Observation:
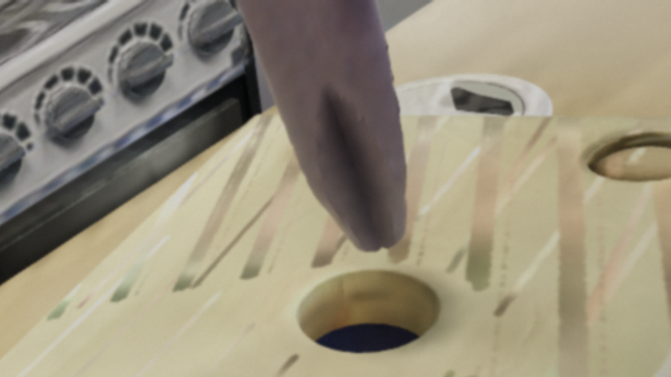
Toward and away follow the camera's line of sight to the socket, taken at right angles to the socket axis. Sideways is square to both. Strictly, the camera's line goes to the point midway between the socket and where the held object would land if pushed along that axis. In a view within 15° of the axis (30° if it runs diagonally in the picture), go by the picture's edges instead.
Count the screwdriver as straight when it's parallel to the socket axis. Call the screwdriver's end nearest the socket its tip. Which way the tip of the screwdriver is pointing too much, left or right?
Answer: It points too much to the right.
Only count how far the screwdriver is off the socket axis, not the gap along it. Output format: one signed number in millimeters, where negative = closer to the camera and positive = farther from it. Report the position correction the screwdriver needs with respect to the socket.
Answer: -1.5
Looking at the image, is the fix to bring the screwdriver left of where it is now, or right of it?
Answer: The fix is to bring it left.
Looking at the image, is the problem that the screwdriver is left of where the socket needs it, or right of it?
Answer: It's right of it.
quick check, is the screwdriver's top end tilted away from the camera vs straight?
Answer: no
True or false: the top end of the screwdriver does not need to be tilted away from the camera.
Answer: False
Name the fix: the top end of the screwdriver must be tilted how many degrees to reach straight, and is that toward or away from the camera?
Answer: 7 degrees away from the camera
